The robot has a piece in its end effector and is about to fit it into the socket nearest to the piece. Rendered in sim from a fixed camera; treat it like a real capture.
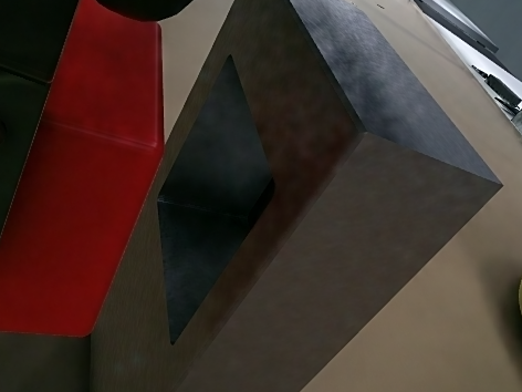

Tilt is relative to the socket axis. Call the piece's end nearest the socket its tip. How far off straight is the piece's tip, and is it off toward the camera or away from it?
5°, toward the camera
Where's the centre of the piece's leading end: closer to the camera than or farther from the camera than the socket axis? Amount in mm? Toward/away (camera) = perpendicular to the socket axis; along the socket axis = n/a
closer, 3 mm
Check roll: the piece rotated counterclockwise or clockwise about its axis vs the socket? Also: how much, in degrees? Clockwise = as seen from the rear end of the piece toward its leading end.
counterclockwise, 2°
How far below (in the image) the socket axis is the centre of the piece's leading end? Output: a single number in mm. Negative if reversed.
-1
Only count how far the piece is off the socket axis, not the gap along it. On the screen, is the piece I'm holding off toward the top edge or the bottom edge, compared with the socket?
top
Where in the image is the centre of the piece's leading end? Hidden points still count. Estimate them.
[129, 173]
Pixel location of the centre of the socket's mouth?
[201, 194]
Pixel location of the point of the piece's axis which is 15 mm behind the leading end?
[47, 154]
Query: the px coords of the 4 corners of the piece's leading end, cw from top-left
[163, 22], [168, 150], [90, 340], [107, 186]
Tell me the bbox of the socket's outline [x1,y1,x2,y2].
[156, 51, 277, 348]
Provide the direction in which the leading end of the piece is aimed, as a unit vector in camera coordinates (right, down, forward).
[0.82, 0.21, 0.53]
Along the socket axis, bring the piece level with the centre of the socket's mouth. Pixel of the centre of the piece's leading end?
[207, 191]
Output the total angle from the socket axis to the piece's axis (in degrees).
5°
